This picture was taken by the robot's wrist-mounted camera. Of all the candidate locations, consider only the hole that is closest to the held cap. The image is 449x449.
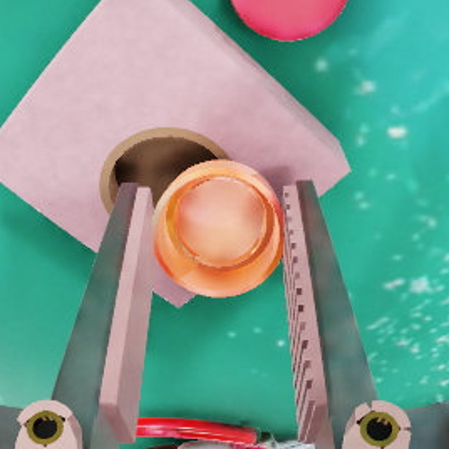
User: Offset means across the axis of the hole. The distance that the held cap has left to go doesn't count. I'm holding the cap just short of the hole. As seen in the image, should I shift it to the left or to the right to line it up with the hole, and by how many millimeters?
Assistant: To the left, 14.4 mm

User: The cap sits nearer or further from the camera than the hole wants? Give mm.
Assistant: Further, 2.9 mm.

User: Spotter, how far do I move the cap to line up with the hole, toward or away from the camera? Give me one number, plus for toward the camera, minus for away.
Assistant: +2.9 mm

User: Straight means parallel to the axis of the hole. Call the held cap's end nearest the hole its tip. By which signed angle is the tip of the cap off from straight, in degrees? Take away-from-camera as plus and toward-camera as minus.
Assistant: +22°

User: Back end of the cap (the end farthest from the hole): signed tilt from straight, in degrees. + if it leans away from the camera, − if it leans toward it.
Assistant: -22°
